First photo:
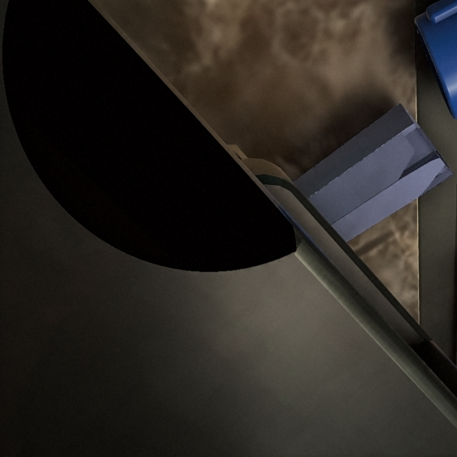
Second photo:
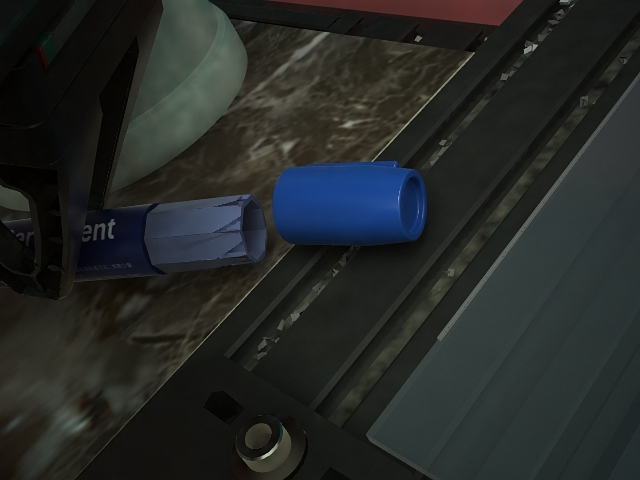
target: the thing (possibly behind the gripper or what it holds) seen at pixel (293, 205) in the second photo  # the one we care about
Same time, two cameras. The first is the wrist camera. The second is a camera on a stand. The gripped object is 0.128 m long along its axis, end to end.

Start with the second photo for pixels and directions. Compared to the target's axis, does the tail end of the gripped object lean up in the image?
no
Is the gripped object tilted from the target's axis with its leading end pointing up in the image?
yes
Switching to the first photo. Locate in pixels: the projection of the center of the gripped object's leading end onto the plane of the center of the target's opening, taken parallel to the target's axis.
(456, 126)
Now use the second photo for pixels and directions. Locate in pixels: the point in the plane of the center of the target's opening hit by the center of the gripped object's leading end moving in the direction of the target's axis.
(272, 229)
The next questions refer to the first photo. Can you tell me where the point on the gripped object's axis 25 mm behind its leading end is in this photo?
(326, 207)
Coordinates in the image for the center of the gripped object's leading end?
(427, 138)
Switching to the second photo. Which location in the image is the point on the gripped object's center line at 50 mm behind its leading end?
(92, 245)
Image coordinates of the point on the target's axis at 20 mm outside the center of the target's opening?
(232, 205)
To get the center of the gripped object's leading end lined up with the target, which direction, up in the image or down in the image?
up
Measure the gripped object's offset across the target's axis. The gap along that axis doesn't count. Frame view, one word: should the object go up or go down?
up
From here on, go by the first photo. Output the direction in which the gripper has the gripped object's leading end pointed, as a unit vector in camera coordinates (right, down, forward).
[0.72, -0.53, -0.45]
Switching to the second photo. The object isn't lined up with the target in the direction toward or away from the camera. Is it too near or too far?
Too near
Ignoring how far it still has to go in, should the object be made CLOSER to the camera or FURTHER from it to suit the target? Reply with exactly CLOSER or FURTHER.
FURTHER
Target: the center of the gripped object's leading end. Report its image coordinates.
(254, 229)
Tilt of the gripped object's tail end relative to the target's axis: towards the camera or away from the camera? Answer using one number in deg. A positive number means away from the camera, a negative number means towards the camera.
-12
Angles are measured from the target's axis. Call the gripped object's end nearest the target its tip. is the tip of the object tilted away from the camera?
yes
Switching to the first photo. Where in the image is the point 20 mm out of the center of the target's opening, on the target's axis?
(336, 116)
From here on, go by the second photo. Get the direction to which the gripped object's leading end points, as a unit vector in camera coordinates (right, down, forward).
[0.95, -0.09, -0.31]
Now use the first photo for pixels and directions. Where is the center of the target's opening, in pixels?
(433, 70)
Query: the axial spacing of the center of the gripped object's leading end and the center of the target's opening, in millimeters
5.5 mm
